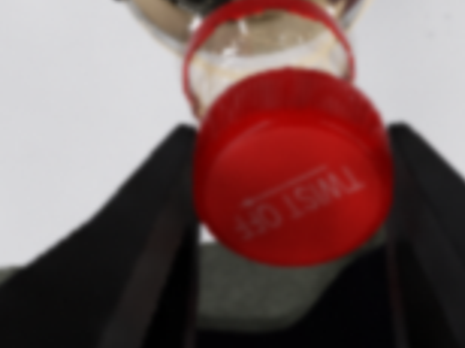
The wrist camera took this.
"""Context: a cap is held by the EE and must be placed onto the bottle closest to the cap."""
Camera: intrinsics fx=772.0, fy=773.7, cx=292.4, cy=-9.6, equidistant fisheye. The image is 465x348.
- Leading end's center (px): (292, 148)
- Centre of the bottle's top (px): (275, 123)
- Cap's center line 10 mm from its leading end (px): (293, 188)
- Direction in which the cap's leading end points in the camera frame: [-0.02, -0.40, 0.92]
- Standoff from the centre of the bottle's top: 6.6 mm
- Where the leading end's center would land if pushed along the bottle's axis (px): (287, 121)
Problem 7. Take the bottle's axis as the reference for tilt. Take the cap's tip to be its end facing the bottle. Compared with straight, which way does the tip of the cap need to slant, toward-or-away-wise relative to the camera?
Toward the camera
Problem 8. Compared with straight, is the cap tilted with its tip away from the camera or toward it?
It's tilted with its tip away from the camera.
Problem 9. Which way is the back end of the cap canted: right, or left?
It's canted left.
